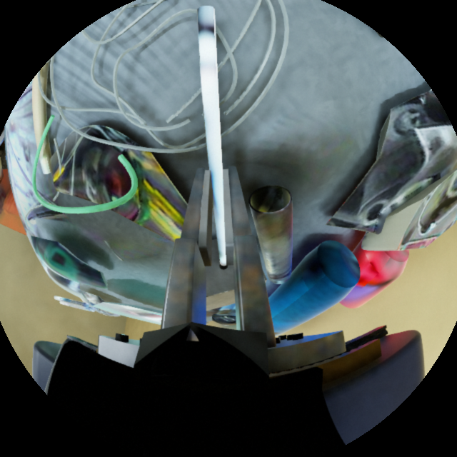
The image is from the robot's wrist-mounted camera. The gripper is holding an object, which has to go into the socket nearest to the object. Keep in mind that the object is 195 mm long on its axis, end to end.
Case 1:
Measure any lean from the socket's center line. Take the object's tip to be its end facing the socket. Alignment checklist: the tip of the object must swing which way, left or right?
left
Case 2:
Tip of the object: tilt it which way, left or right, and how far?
2° to the left
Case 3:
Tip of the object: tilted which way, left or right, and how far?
2° to the right
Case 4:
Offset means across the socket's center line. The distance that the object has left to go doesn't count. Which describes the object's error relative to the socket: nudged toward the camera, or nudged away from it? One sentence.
It's nudged away from the camera.
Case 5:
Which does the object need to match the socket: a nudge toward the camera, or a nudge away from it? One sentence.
It needs a nudge toward the camera.
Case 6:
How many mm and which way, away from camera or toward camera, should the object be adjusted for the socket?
3.2 mm toward the camera.
